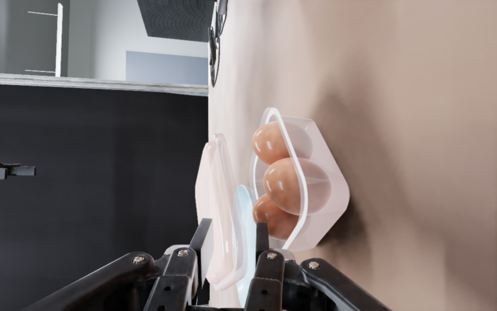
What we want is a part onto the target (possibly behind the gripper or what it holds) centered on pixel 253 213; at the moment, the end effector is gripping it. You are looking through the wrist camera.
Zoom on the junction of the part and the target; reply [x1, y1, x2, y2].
[90, 41, 360, 311]
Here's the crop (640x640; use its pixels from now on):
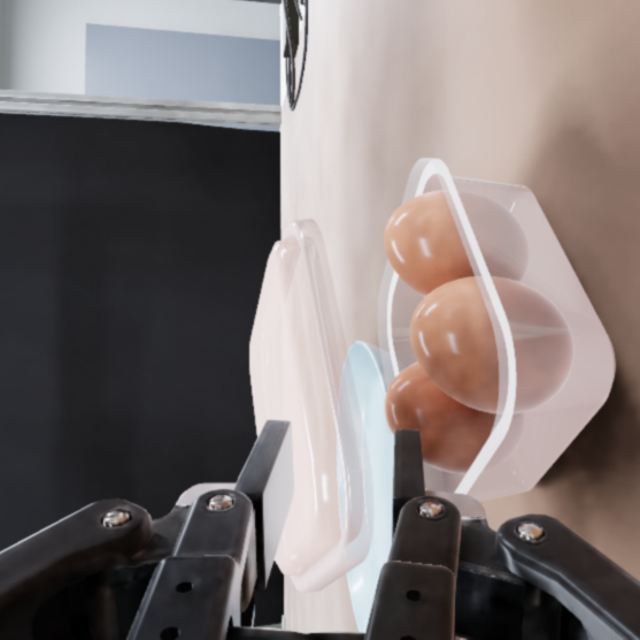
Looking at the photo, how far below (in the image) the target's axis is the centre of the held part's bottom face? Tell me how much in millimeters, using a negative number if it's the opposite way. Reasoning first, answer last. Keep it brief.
Leading end at [310, 407], target at [386, 408]
Gap along the axis ≈ 26.4 mm
Pushed straight on, it lands at [386, 403]
Its miss has a component of 5.0 px toward the top of the picture
Scale that way ≈ 2.99 px/mm
Offset = 5.0 / 2.99 = 1.7 mm
=> -1.7
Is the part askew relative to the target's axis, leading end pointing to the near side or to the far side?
far side
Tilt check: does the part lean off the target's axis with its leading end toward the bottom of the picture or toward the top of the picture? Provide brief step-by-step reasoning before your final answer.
Leading end at [310, 407]
10 mm back along its center line: [280, 410]
If it were straight, that would be at [279, 409]
The difference has a component of 1.7 px toward the bottom of the picture
At about 3.13 px/mm, that's 1.7 / 3.13 = 0.5 mm
Its rear end leans asin(0.5 / 10) = 3° that way, so its leading end points toward the top of the picture
=> up
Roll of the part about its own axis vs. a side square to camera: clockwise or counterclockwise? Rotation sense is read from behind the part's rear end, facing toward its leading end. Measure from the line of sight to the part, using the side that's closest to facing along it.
counterclockwise
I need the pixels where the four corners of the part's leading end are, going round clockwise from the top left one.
[312, 188], [388, 544], [307, 599], [271, 339]
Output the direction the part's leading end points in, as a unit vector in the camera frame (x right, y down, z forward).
[0.94, -0.03, 0.34]
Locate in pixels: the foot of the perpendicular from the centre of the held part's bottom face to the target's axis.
[310, 412]
